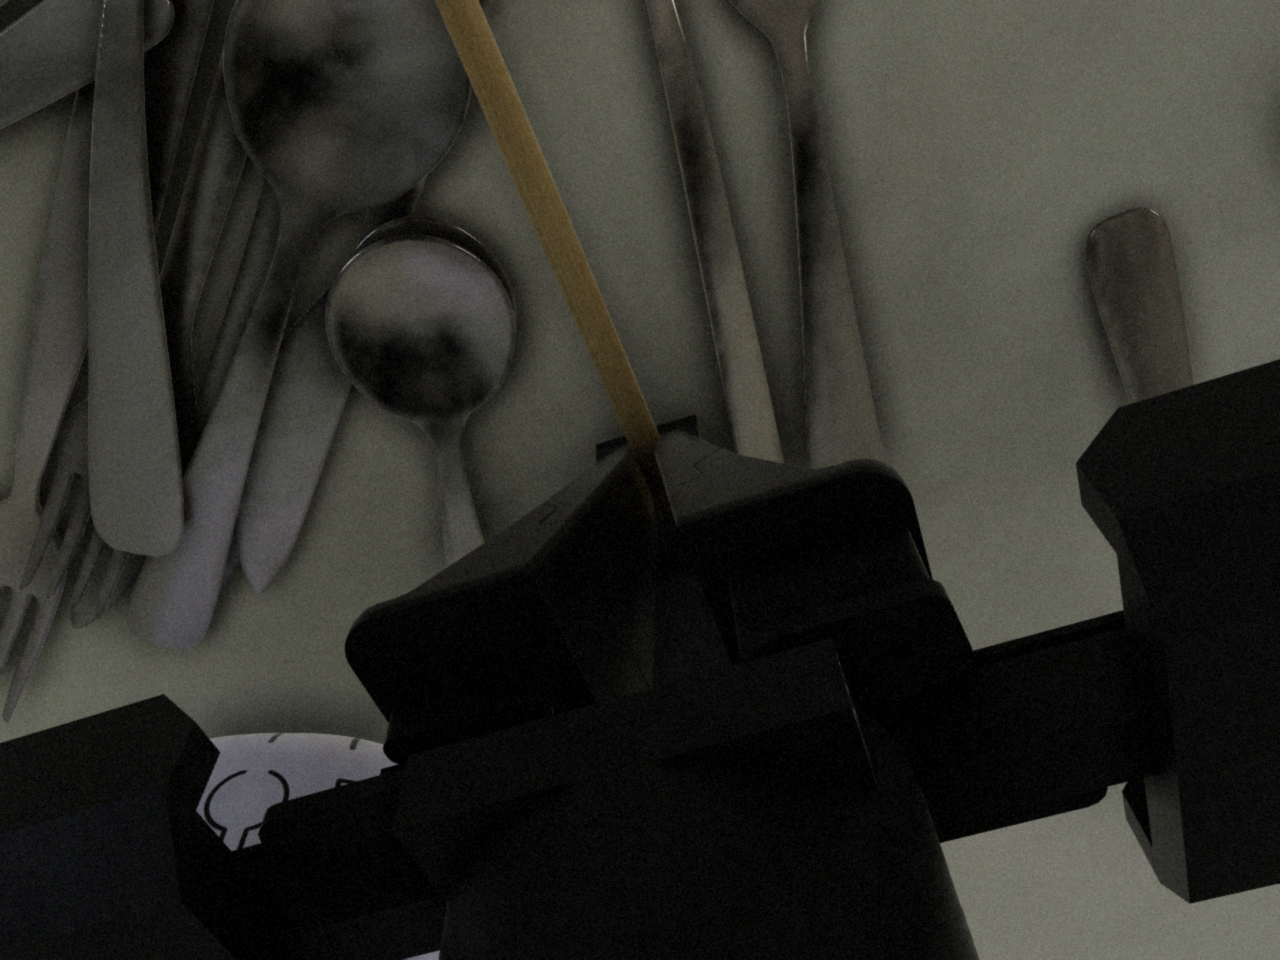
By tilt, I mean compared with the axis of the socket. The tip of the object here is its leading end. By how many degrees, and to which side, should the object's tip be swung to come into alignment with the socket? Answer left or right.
2 degrees, left
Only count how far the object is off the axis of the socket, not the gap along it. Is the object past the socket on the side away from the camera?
No
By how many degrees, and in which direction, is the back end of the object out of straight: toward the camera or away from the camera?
6°, toward the camera
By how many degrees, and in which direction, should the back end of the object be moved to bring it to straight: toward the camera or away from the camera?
6°, away from the camera
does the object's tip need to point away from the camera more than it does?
no
